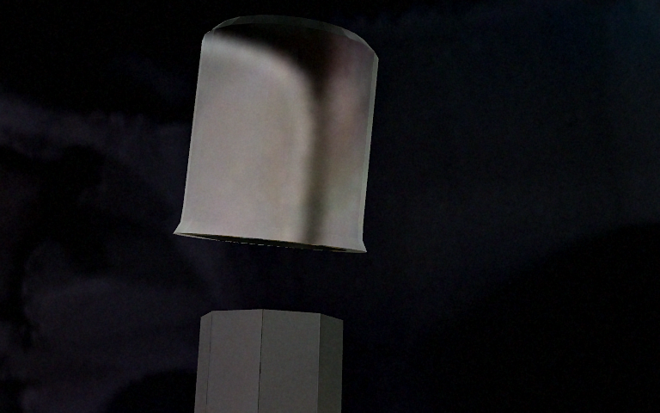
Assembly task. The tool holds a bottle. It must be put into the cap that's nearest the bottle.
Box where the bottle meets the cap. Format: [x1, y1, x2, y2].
[70, 153, 330, 413]
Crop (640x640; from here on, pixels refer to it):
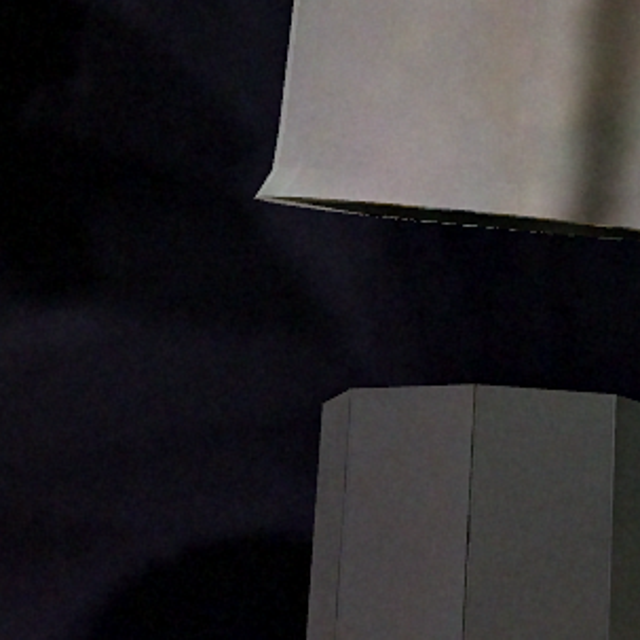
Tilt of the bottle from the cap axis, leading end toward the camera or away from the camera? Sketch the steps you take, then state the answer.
If it were straight, the bottle would be seen about 94° from end-on
It's seen about 83° from end-on
Its tail end leans 94 - 83 = 11° toward the camera, so its leading end points away from the camera
Final answer: Away
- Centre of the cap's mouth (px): x=496, y=222
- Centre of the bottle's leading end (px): x=497, y=405
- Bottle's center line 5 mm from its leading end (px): x=493, y=508
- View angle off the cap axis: 88°
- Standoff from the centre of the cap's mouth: 9.0 mm
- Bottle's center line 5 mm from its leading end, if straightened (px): x=486, y=507
